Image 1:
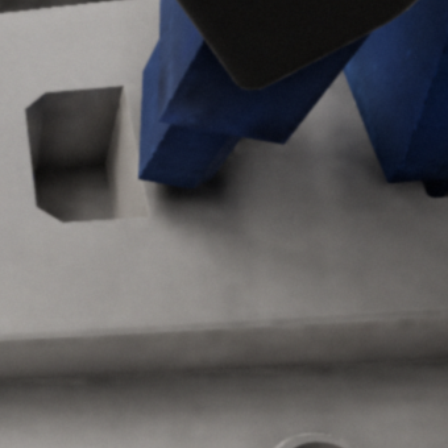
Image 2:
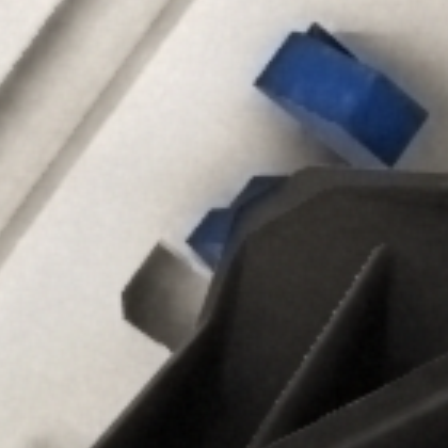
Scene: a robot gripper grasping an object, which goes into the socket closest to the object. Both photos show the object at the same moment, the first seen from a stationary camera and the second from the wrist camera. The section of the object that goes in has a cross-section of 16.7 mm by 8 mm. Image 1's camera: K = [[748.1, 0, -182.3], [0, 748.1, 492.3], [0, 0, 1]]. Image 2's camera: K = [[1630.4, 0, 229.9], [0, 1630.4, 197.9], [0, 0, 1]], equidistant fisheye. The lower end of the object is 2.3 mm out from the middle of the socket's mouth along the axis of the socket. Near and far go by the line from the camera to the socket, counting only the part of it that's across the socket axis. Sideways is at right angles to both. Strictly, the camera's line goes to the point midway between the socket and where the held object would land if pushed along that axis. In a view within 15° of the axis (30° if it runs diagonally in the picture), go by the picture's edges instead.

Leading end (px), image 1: [175, 129]
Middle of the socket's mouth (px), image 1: [83, 151]
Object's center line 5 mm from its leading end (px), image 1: [199, 89]
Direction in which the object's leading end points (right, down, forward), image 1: [-0.06, 0.38, 0.92]
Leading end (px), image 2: [240, 261]
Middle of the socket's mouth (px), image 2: [191, 313]
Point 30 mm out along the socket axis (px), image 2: [297, 370]
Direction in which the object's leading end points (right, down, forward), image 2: [-0.55, 0.00, 0.84]
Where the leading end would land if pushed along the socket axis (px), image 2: [233, 258]
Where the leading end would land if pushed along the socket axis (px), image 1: [169, 147]

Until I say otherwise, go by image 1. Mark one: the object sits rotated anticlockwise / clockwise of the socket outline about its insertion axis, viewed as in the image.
clockwise

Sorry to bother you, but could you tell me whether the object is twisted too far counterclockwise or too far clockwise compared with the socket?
Clockwise

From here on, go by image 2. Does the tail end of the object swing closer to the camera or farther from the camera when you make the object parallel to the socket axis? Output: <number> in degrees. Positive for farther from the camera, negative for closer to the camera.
-3
